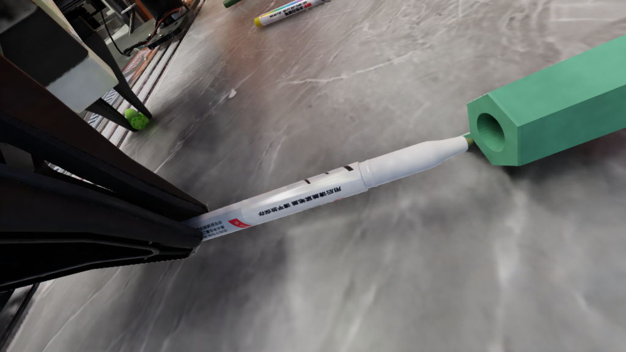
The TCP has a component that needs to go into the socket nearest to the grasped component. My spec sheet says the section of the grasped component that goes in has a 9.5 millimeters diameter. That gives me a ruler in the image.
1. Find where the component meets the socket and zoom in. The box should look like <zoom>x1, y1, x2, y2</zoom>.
<zoom>340, 30, 540, 230</zoom>
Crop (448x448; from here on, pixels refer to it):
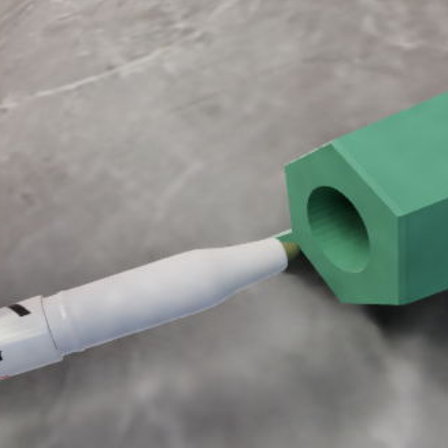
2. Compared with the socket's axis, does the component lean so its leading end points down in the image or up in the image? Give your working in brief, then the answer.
Leading end at [299, 246]
30 mm back along its center line: [67, 322]
If it were straight, that would be at [72, 336]
The difference has a component of 15.7 px up in the image
At about 7.25 px/mm, that's 15.7 / 7.25 = 2.2 mm
Its tail end leans asin(2.2 / 30) = 4° that way, so its leading end points down in the image
Final answer: Down
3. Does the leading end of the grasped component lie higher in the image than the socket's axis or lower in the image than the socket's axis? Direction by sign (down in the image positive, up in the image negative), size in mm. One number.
0.3
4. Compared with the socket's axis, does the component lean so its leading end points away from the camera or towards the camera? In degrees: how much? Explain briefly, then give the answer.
If it were straight, the component would be seen about 67° from end-on
It's seen about 73° from end-on
Its tail end leans 73 - 67 = 6° away from the camera, so its leading end points towards the camera
Final answer: 6 deg towards
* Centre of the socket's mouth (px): [336, 229]
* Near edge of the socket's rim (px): [362, 219]
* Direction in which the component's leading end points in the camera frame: [0.91, -0.31, -0.29]
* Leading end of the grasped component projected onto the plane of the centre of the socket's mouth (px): [327, 236]
